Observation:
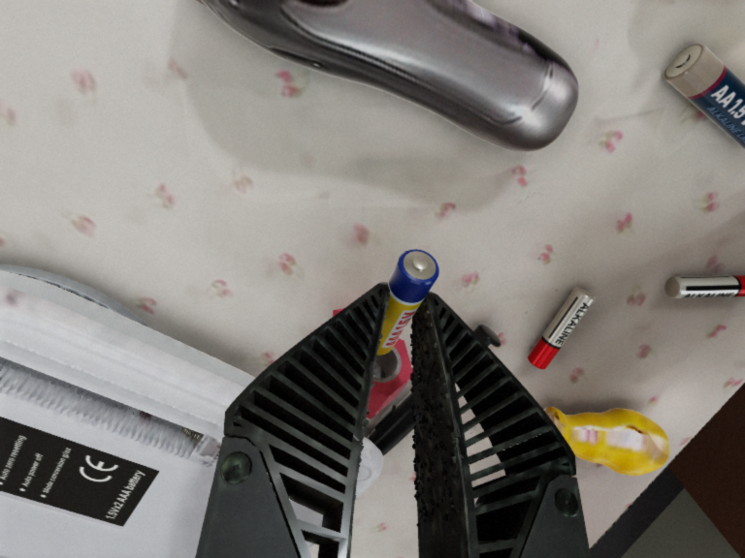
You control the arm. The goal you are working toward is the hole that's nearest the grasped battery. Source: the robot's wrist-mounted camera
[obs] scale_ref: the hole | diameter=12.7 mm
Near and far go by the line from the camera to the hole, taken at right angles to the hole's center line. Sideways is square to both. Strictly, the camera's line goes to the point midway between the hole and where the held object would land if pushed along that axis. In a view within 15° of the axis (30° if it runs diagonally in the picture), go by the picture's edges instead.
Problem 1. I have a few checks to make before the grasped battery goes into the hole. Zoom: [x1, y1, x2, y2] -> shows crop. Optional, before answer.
[270, 220, 440, 390]
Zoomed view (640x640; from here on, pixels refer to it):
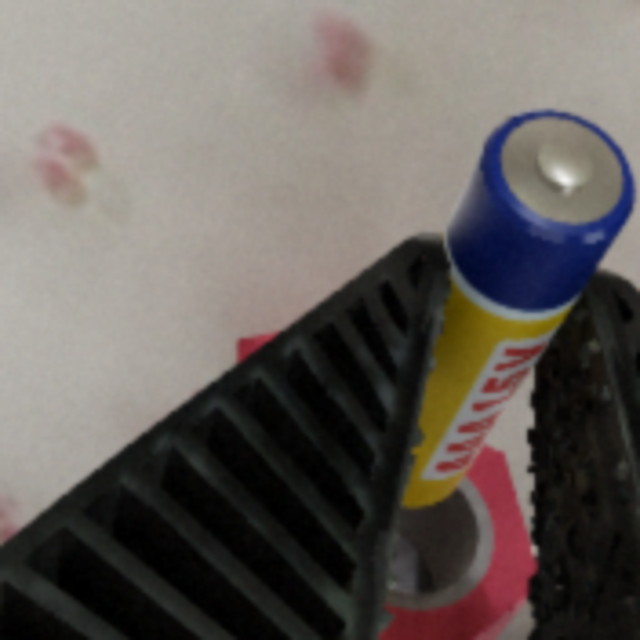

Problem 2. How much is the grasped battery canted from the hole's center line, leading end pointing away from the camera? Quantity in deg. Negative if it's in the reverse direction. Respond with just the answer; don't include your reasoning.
4

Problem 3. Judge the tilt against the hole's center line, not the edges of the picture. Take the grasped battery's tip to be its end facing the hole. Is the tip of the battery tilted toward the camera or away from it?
away

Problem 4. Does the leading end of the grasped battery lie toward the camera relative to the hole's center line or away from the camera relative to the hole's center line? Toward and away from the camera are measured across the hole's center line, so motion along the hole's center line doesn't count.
Away

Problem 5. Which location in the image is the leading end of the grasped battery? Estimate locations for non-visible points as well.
(405, 454)

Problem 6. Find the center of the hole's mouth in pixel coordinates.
(409, 526)

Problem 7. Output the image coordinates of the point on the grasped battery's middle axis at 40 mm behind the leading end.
(545, 200)

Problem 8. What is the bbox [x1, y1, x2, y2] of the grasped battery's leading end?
[347, 400, 463, 511]

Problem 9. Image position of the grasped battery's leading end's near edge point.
(377, 501)

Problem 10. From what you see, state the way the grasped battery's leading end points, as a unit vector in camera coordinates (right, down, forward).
[-0.22, 0.53, 0.82]

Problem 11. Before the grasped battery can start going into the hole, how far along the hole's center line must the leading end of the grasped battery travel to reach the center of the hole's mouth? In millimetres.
8.2 mm

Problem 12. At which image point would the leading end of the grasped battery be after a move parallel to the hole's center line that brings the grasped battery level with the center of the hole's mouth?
(381, 497)

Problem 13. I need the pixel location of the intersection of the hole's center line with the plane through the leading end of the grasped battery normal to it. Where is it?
(435, 484)
